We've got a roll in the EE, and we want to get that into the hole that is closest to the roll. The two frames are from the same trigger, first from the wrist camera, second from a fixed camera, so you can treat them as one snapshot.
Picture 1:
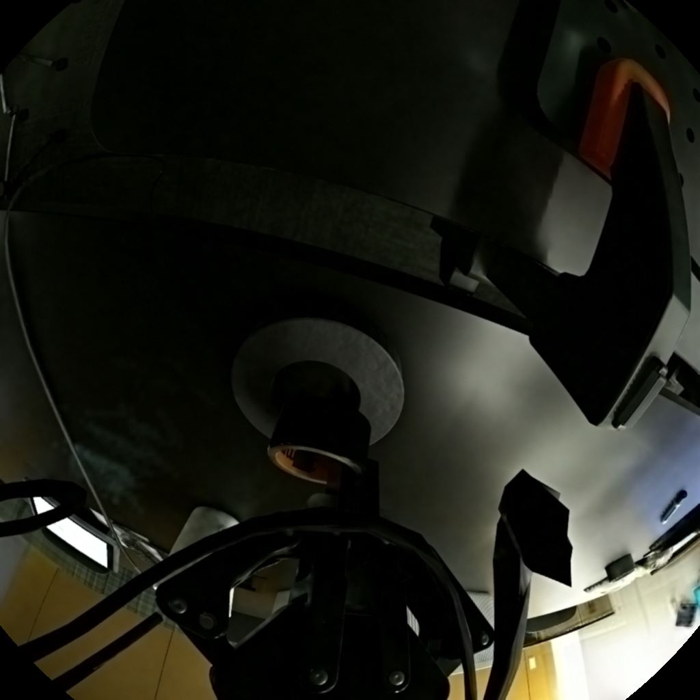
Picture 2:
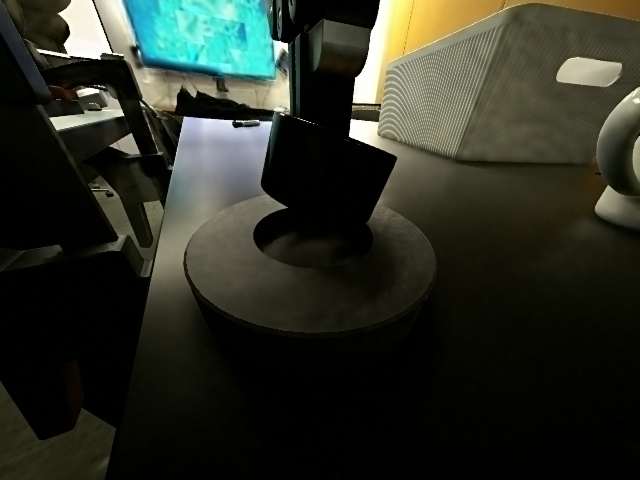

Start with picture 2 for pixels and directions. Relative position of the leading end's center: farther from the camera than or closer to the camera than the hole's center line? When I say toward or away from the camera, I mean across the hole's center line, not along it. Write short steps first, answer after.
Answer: Picture 2: leading end at (316, 198), hole at (314, 229)
Picture 1: leading end at (325, 422), hole at (314, 398)
Let g be the gap along the axis, d the offset away from picture 2's camera, and s the offset to the right in picture 2
s ≈ 0.7 mm
In picture 2 it looks 13.0 mm out along the axis: 0.86 g + 0.5 d = 13.0
In picture 1 it looks 8.2 mm across the axis (right is positive): 0.86 d - 0.51 s = 8.2
Solving: g = 9.3 mm, d = 10.0 mm
So: Farther

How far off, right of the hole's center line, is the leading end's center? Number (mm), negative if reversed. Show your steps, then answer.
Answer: Leading end at (316, 198), hole at (314, 229)
Gap along the axis ≈ 9.3 mm
Pushed straight in, it lands at (316, 218)
Its miss has a component of 1.6 px right
Scale that way ≈ 2.3 px/mm
Offset = 1.6 / 2.3 = 0.7 mm
So: 0.7

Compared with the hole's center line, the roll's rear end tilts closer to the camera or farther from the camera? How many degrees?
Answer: 6° farther

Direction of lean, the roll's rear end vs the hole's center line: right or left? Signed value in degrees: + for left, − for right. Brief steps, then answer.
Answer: Leading end at (316, 198)
20 mm back along its center line: (332, 150)
If it were straight, that would be at (318, 148)
The difference has a component of 14.0 px right
At about 2.63 px/mm, that's 14.0 / 2.63 = 5.3 mm
Its rear end leans asin(5.3 / 20) = 15° that way, so its leading end points left
So: -15
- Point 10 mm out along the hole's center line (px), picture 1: (311, 411)
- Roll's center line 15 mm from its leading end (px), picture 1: (318, 447)
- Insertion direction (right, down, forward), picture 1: [0.06, -0.52, 0.85]
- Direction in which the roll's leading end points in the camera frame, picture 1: [0.18, -0.71, 0.68]
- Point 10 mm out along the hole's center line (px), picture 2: (314, 206)
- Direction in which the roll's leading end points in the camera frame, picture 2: [-0.31, 0.84, 0.44]
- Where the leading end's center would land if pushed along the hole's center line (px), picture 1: (327, 410)

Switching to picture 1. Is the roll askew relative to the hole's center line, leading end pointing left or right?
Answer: Right
